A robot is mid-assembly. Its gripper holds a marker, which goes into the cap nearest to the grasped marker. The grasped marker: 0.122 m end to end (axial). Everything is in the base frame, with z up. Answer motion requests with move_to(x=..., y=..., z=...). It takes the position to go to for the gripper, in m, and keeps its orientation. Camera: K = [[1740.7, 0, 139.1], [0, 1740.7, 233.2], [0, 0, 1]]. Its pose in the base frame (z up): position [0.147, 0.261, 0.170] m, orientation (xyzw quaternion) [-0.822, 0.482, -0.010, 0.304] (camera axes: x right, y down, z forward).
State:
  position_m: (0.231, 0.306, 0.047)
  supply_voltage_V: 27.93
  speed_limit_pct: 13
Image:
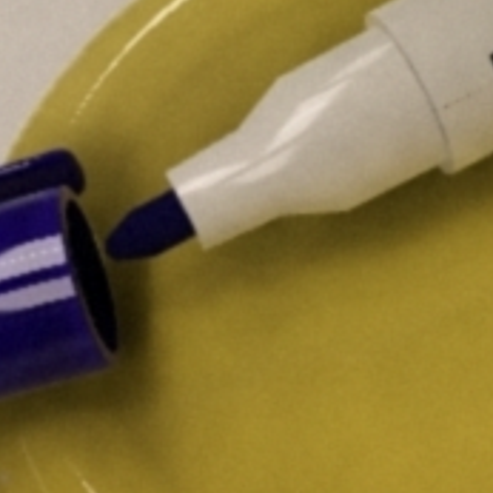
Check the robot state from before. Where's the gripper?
(0.231, 0.306, 0.047)
